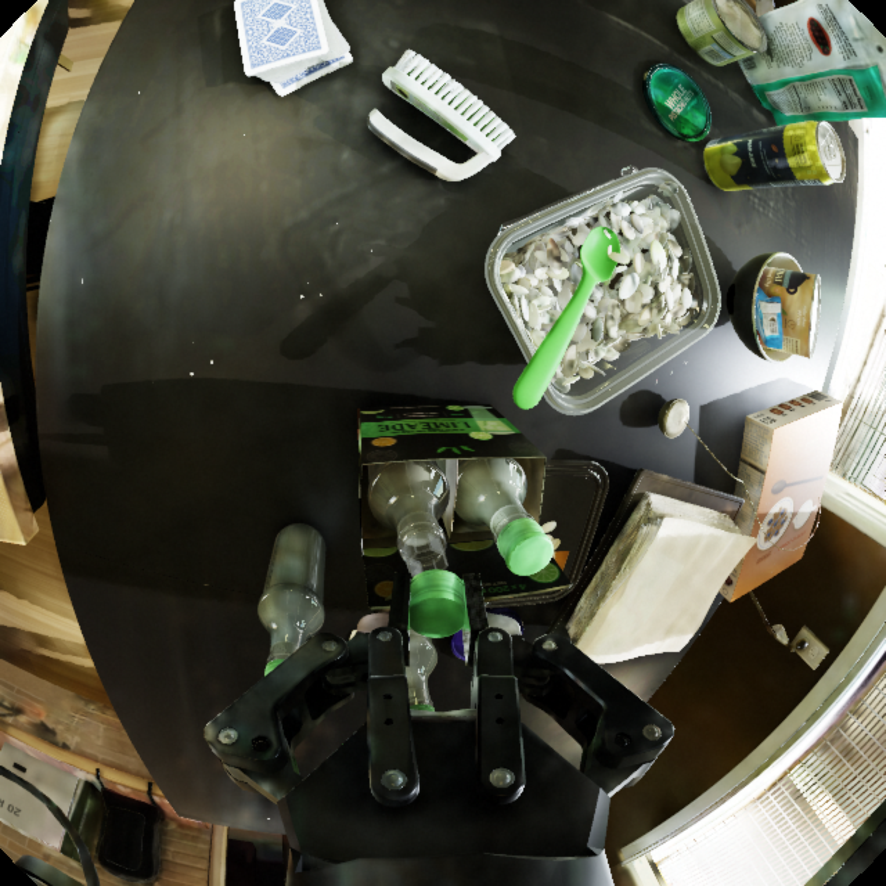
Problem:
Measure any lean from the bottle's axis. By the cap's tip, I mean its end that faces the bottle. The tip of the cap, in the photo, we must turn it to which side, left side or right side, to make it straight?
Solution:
left
